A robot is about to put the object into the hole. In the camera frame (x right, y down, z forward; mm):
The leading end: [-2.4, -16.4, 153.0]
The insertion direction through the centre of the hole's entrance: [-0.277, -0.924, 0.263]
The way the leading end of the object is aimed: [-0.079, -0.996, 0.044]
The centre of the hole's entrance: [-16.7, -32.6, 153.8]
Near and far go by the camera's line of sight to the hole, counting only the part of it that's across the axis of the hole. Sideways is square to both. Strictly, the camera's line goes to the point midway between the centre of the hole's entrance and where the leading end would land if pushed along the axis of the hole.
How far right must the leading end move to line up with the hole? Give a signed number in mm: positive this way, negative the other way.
-9.1
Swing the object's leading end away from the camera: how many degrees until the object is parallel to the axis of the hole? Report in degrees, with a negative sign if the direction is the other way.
13
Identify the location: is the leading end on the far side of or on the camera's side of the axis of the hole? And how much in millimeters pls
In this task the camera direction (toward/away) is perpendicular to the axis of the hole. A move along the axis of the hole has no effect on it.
Far side, 4.2 mm
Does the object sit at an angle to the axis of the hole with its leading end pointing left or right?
Right
